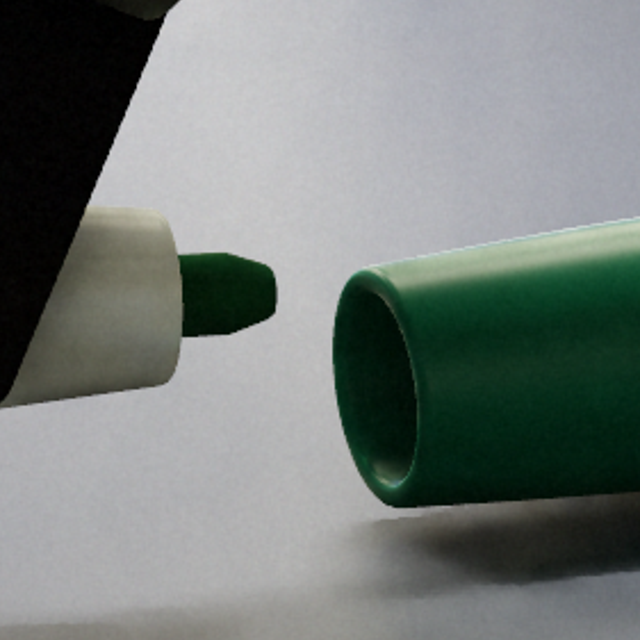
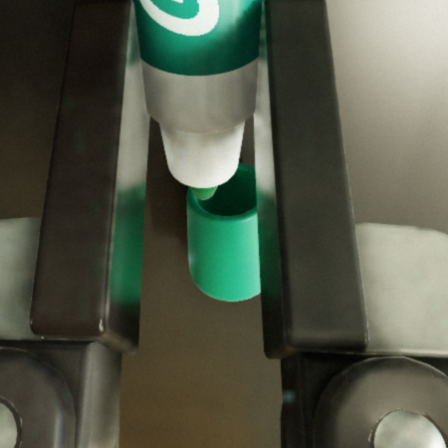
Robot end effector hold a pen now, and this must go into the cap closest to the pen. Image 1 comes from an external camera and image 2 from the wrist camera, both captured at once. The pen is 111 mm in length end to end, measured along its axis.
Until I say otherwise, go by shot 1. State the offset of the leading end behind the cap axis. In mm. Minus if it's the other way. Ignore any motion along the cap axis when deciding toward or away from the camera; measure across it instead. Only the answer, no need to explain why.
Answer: -6.5
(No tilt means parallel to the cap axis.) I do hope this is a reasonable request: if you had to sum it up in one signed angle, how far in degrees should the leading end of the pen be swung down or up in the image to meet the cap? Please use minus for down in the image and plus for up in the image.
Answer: +5°
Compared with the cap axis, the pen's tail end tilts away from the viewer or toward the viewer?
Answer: Away
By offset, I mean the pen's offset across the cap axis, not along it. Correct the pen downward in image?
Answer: Yes
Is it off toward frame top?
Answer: Yes
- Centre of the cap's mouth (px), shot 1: (377, 388)
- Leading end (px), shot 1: (273, 291)
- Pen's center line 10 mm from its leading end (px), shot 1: (117, 298)
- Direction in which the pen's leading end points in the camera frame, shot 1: [0.96, -0.06, 0.28]
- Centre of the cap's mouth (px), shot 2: (229, 190)
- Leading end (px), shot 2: (203, 193)
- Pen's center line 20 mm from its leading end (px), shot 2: (201, 100)
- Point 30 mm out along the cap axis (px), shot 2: (212, 53)
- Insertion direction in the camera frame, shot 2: [0.18, 0.78, 0.60]
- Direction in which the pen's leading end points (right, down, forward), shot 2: [0.08, 0.75, 0.66]
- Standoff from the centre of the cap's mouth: 8.4 mm
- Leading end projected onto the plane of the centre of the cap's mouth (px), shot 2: (209, 226)
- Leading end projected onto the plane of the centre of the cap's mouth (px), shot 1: (396, 274)
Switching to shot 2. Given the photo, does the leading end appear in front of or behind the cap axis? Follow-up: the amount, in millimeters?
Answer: 8.4 mm in front
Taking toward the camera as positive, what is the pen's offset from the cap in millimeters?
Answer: 8.4 mm
